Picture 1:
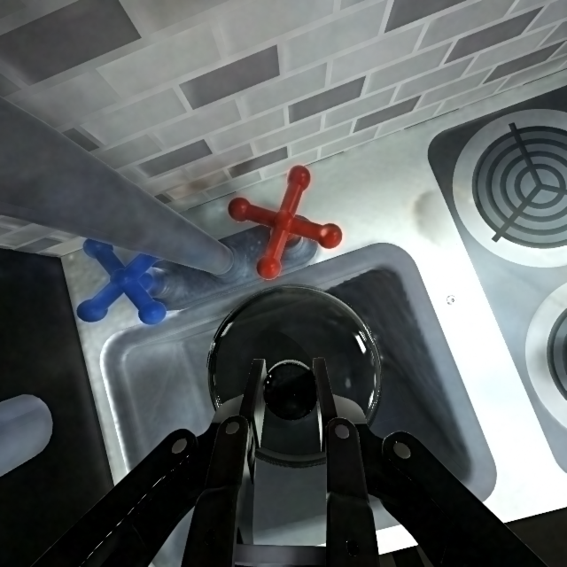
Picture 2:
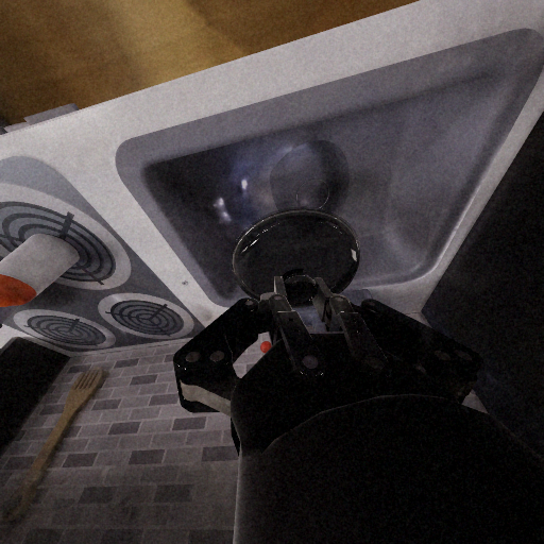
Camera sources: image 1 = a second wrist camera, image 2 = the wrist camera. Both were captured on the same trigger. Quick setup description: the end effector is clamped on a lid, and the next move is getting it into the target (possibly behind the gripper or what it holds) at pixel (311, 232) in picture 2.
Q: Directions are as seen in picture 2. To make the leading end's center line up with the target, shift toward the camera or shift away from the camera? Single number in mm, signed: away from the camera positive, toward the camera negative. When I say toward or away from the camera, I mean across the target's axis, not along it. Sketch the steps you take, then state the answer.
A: Picture 2: leading end at (294, 264), target at (311, 232)
Picture 1: leading end at (292, 369), target at (279, 408)
Let g be the gap along the axis, d the offset away from picture 2's camera, and s the offset to the right in picture 2
s ≈ -21.5 mm
In picture 2 it looks 23.2 mm out along the axis: 0.59 g + 0.8 d + 0.08 s = 23.2
In picture 1 it looks -24.7 mm out along the axis: 0.46 g - 0.74 d + 0.5 s = -24.7
Solving: g = 9.0 mm, d = 24.5 mm
Final answer: -24.5

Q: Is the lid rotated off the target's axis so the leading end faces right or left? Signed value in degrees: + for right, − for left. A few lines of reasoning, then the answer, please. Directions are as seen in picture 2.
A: Leading end at (294, 264)
30 mm back along its center line: (298, 288)
If it were straight, that would be at (298, 288)
The difference has a component of 0.1 px right
At about 1.18 px/mm, that's 0.1 / 1.18 = 0.1 mm
Its tail end leans asin(0.1 / 30) = 0° that way
Final answer: 0
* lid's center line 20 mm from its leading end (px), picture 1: (291, 380)
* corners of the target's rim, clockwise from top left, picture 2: (135, 167), (520, 65), (420, 272), (224, 302)
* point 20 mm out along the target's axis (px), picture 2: (316, 246)
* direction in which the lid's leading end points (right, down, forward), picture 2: [-0.03, -0.71, 0.70]
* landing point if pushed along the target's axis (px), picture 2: (293, 258)
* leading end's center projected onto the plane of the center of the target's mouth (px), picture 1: (293, 365)

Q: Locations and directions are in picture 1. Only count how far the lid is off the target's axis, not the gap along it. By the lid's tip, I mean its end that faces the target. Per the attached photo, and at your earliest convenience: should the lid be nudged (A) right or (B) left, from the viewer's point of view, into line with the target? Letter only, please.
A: B

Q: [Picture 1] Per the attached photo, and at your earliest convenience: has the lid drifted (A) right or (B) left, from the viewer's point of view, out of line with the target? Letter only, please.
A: A

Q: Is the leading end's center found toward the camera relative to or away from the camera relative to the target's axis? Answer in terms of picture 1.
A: toward
